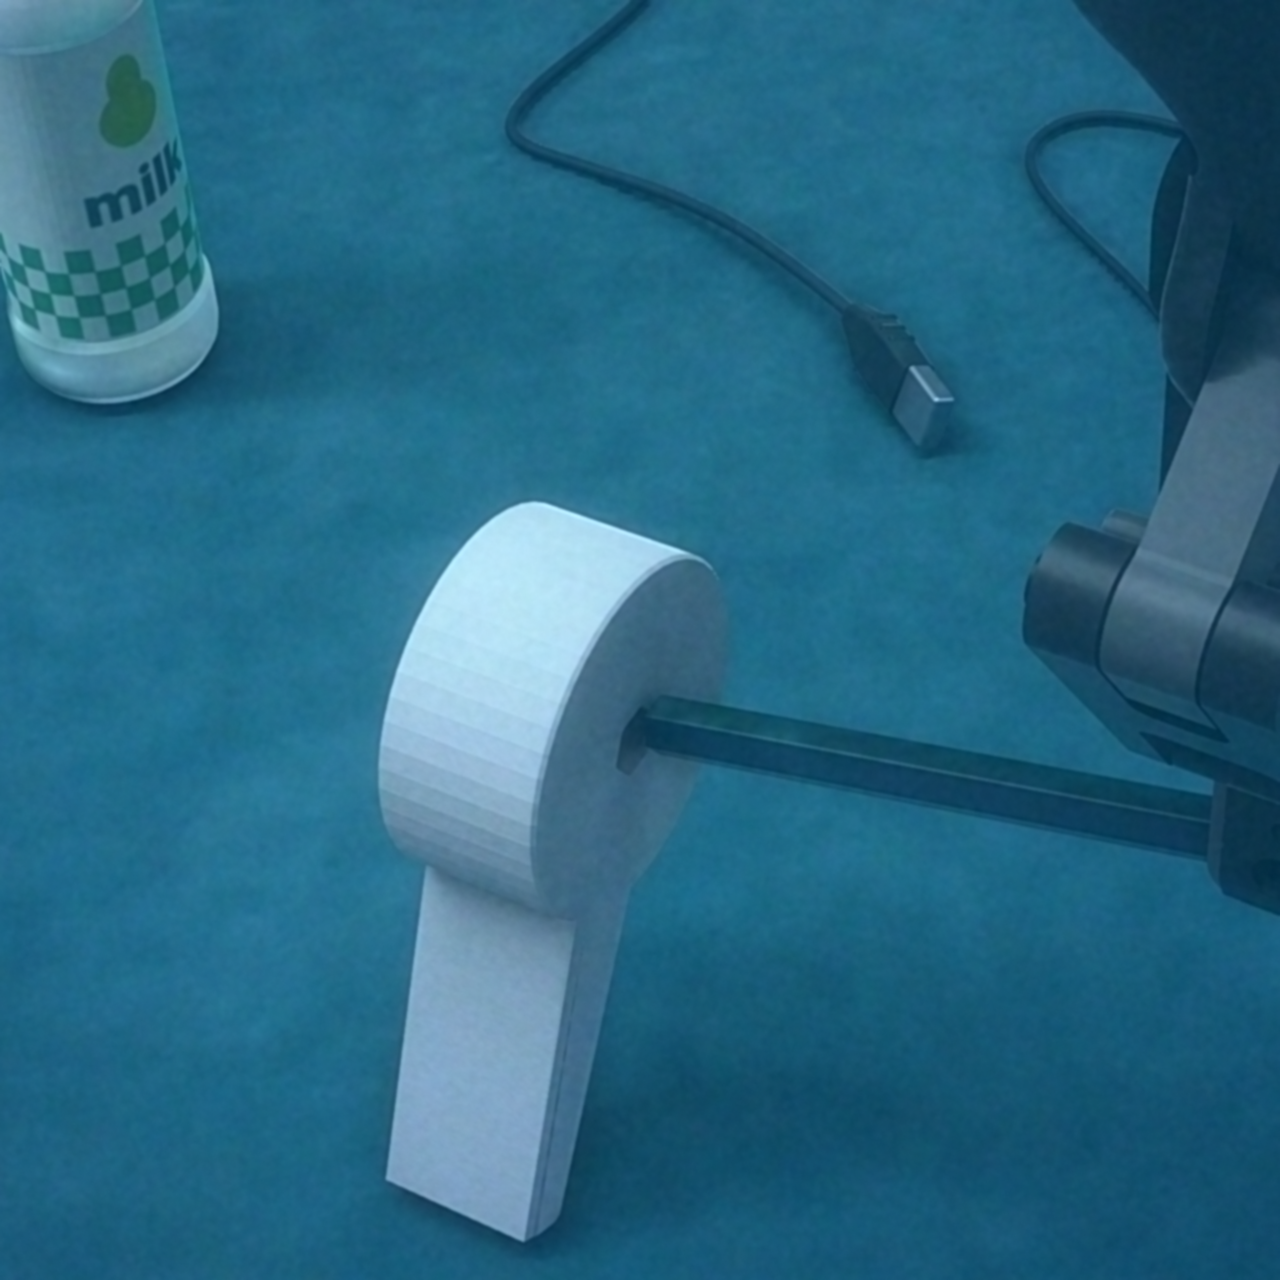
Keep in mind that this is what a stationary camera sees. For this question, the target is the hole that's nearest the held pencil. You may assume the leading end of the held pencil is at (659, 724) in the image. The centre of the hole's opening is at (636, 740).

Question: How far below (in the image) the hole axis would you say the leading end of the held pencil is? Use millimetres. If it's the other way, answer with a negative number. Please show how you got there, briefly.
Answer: Leading end at (659, 724), hole at (636, 740)
Gap along the axis ≈ 2.2 mm
Pushed straight in, it lands at (645, 719)
Its miss has a component of 22.7 px toward the top of the picture
Scale that way ≈ 7.41 px/mm
Offset = 22.7 / 7.41 = 3.1 mm
Answer: -3.1

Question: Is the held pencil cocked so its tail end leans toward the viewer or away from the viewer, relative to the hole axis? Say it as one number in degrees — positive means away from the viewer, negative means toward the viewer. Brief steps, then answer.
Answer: If it were straight, the held pencil would be seen about 67° from end-on
It's seen about 57° from end-on
Its tail end leans 67 - 57 = 10° toward the viewer, so its leading end points away from the viewer
Answer: -10

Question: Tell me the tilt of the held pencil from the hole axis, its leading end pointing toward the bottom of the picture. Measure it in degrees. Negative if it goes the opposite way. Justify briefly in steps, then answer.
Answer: Leading end at (659, 724)
50 mm back along its center line: (986, 786)
If it were straight, that would be at (995, 848)
The difference has a component of 54.5 px toward the top of the picture
At about 7.85 px/mm, that's 54.5 / 7.85 = 6.9 mm
Its tail end leans asin(6.9 / 50) = 8° that way, so its leading end points toward the bottom of the picture
Answer: 8
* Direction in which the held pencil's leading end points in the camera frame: [-0.82, -0.14, 0.55]
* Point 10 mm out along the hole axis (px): (700, 764)
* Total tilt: 13 deg
